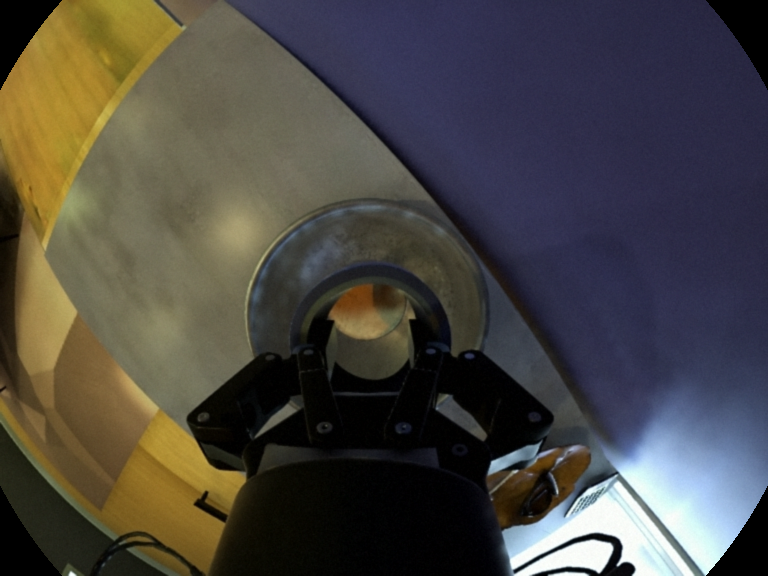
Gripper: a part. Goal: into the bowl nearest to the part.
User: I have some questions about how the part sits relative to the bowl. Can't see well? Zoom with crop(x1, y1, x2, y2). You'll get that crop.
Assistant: crop(50, 40, 520, 510)
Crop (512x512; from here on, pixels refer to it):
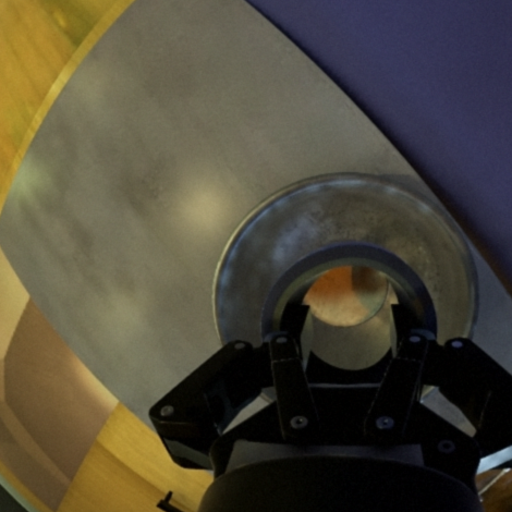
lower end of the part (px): (350, 323)
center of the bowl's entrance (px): (348, 317)
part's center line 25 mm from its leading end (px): (352, 338)
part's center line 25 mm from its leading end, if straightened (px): (353, 341)
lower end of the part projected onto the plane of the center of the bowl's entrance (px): (348, 304)
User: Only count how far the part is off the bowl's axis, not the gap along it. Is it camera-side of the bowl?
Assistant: Yes.
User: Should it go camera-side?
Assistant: No.
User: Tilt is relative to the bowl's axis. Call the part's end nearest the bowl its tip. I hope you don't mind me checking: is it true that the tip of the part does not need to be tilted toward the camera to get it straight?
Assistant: No
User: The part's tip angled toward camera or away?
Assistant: away
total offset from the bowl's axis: 10 mm
